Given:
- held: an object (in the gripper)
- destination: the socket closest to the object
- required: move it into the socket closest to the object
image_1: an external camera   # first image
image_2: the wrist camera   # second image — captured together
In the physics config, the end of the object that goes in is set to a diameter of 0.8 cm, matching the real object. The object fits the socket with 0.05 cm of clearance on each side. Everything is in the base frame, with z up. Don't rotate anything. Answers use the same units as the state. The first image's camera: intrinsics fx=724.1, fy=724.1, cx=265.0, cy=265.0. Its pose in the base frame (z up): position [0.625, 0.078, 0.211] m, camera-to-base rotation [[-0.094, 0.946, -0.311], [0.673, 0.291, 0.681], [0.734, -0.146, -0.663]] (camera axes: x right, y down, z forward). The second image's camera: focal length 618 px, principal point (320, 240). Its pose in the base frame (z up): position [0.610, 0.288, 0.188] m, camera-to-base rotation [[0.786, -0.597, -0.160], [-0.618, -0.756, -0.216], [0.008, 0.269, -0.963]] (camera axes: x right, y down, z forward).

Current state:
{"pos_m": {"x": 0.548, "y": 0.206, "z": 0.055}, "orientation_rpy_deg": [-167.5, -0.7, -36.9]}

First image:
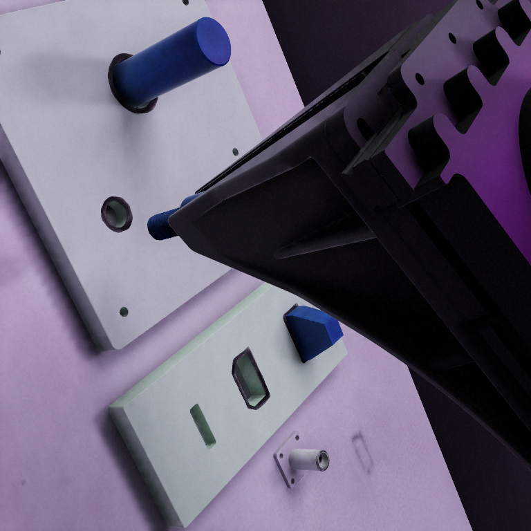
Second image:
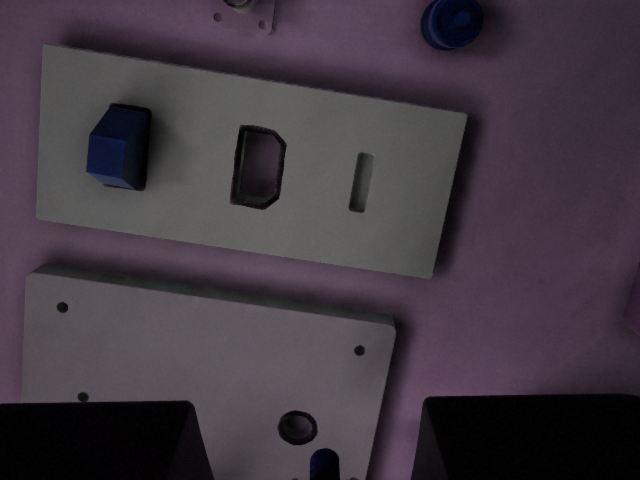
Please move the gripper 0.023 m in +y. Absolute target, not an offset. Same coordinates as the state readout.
{"x": 0.548, "y": 0.229, "z": 0.055}
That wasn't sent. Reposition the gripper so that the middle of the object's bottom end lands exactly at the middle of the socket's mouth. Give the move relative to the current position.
{"x": -0.010, "y": 0.001, "z": -0.024}
